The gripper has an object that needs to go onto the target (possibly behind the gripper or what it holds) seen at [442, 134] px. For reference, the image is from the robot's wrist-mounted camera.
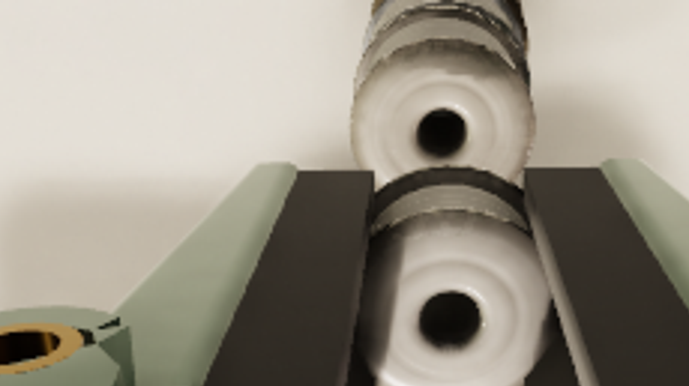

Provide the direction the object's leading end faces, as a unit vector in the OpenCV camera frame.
[0.01, -0.60, 0.80]
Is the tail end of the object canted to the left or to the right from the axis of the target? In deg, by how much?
left, 0.1 deg
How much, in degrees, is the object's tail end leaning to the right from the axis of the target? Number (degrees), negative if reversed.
-0.1
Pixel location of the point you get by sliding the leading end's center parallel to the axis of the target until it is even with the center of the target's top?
[444, 167]
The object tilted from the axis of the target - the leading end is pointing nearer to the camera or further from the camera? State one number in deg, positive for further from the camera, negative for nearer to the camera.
4.3
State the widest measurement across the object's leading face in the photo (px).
211 px
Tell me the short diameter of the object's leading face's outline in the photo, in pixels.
189 px
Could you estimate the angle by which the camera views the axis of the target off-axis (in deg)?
24.6 deg
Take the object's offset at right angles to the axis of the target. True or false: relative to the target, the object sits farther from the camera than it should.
True
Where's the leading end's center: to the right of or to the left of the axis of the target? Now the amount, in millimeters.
0.0 mm
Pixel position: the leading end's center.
[448, 262]
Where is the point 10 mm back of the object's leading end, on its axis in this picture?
[450, 311]
